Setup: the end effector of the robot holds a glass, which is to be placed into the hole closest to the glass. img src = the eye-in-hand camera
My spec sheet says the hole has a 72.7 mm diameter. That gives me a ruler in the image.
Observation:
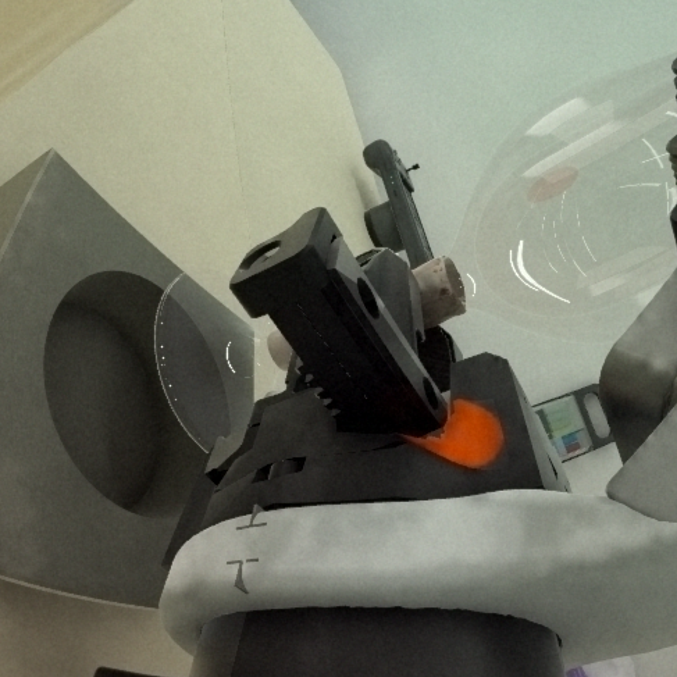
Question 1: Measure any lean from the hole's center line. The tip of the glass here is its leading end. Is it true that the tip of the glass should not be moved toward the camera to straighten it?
No
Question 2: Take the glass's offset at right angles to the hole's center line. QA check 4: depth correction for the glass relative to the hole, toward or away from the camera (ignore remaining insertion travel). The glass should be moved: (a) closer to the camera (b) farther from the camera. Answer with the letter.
a
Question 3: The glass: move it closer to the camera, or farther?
Closer
